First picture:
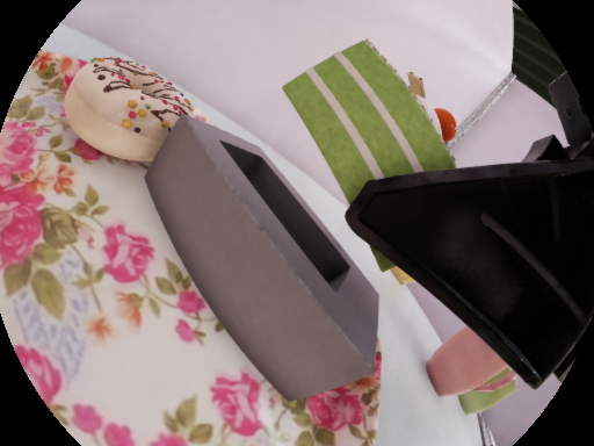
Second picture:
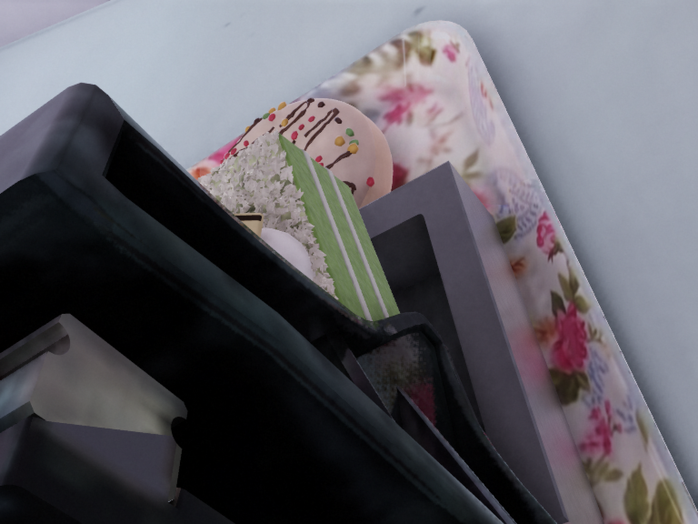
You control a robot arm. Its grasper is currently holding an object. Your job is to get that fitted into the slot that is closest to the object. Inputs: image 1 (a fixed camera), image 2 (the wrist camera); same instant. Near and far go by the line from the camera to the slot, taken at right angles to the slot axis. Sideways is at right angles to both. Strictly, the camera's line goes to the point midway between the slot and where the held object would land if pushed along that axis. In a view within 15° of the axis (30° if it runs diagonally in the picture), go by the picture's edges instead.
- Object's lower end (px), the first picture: (337, 175)
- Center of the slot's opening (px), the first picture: (288, 207)
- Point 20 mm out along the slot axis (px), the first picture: (328, 169)
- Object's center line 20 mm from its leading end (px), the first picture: (390, 147)
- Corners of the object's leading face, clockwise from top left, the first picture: (280, 86), (306, 116), (378, 250), (382, 275)
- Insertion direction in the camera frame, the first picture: [-0.71, 0.63, 0.32]
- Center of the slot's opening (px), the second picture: (395, 337)
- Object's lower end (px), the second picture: (341, 324)
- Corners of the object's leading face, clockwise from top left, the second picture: (256, 240), (349, 183), (447, 428), (333, 482)
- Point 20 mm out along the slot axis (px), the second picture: (354, 304)
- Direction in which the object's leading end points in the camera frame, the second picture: [0.46, 0.27, 0.84]
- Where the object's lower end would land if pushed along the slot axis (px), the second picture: (387, 358)
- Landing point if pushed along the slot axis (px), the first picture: (292, 216)

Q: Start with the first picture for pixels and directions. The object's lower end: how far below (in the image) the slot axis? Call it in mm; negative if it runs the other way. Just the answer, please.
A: 3.5

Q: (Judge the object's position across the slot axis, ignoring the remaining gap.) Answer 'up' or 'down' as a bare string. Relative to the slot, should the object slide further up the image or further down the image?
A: up

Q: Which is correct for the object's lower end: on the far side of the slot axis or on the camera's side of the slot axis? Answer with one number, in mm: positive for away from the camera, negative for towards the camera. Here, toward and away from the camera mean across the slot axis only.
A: -4.5

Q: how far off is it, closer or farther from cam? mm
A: closer, 4.5 mm

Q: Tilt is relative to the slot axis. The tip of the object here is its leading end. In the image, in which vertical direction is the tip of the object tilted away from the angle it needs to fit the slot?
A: Up

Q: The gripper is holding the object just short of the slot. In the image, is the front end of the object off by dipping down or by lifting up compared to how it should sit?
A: up

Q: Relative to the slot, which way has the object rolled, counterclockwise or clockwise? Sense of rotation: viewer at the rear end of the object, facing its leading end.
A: Counterclockwise

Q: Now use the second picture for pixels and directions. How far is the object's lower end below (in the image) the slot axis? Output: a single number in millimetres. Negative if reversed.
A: 5.4

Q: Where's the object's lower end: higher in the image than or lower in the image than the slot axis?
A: Lower
